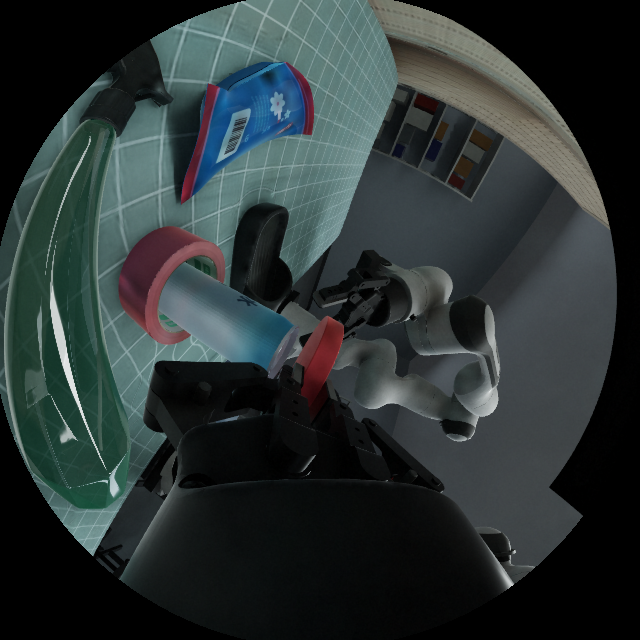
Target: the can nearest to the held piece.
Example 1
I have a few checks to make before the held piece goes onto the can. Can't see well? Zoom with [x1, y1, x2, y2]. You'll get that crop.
[220, 270, 380, 430]
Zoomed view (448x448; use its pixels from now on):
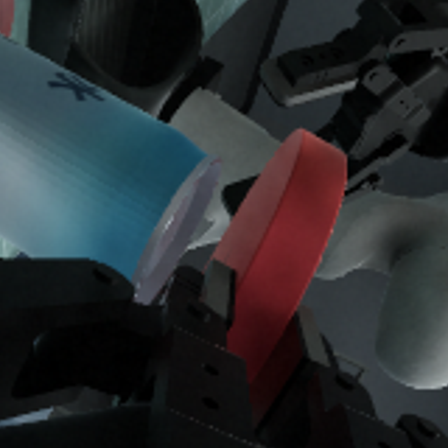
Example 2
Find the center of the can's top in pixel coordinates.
(178, 237)
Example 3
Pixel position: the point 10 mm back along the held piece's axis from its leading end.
(250, 280)
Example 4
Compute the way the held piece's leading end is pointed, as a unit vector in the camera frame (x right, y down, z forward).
[-0.87, -0.49, -0.10]
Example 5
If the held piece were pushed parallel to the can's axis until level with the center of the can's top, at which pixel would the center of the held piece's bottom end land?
(186, 246)
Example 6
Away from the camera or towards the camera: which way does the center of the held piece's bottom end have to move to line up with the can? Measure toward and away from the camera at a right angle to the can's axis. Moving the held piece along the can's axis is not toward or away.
towards
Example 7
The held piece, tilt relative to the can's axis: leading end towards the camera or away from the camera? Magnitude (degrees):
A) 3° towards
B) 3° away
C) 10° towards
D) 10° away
C
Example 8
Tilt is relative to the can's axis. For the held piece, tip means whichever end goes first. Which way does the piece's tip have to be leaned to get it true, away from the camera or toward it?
Away
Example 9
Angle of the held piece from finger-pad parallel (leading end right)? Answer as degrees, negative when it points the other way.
-89
